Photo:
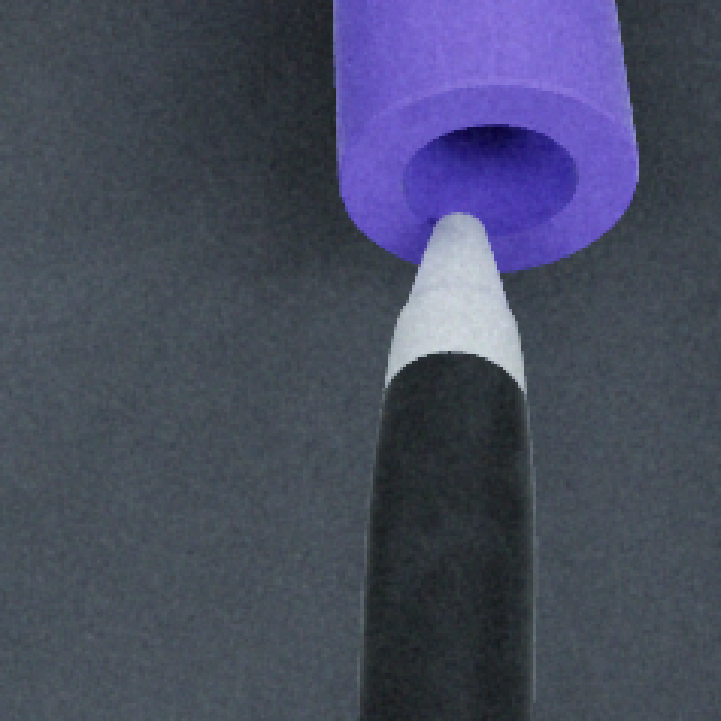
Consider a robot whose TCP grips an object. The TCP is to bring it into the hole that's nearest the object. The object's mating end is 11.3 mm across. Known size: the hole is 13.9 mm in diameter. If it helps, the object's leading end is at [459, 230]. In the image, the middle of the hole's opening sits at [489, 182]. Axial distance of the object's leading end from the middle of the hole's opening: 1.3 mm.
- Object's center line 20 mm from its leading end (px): [454, 421]
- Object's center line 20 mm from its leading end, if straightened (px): [477, 460]
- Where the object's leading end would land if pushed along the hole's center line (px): [458, 216]
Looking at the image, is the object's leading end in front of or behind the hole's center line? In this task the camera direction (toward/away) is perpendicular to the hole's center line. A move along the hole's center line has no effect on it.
Behind
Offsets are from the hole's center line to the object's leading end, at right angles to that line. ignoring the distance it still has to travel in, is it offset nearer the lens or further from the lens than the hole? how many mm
further from the lens, 4 mm
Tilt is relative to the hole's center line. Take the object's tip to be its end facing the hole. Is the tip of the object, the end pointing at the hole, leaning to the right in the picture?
Yes
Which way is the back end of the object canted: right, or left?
It's canted left.
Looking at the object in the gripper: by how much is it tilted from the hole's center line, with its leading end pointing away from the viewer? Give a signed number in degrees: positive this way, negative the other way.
12
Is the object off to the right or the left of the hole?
It's off to the left.
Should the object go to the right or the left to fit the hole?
It should go to the right.
